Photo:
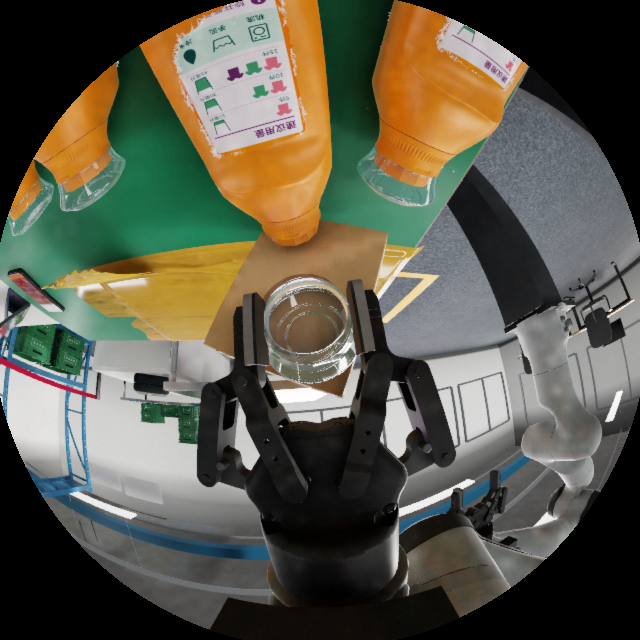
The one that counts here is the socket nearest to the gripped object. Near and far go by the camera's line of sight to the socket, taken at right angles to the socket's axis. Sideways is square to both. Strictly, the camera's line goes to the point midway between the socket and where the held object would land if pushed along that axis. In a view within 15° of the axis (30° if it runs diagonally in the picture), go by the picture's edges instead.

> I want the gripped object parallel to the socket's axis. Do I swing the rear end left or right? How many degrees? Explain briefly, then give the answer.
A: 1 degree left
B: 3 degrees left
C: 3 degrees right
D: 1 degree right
Leading end at x=311, y=336
30 mm back along its center line: x=306, y=318
If it were straight, that would be at x=303, y=319
The difference has a component of 3.4 px right
At about 1.86 px/mm, that's 3.4 / 1.86 = 1.8 mm
Its rear end leans asin(1.8 / 30) = 3° that way, so its leading end points left
Answer: B
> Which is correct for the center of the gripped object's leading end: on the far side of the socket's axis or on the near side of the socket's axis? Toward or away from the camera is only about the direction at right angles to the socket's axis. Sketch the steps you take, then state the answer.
Leading end at x=311, y=336, socket at x=300, y=311
Gap along the axis ≈ 4.0 mm
Pushed straight in, it lands at x=312, y=338
Its miss has a component of 29.3 px to the near side
Scale that way ≈ 1.33 px/mm
Offset = 29.3 / 1.33 = 22.0 mm
Answer: Near side
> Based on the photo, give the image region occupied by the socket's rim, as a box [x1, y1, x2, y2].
[258, 273, 345, 355]
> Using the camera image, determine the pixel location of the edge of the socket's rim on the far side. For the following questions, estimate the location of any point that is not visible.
x=284, y=278
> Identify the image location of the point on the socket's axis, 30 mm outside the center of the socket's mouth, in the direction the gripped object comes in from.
x=290, y=291
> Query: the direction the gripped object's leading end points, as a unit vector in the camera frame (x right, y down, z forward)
[0.06, 0.39, 0.92]
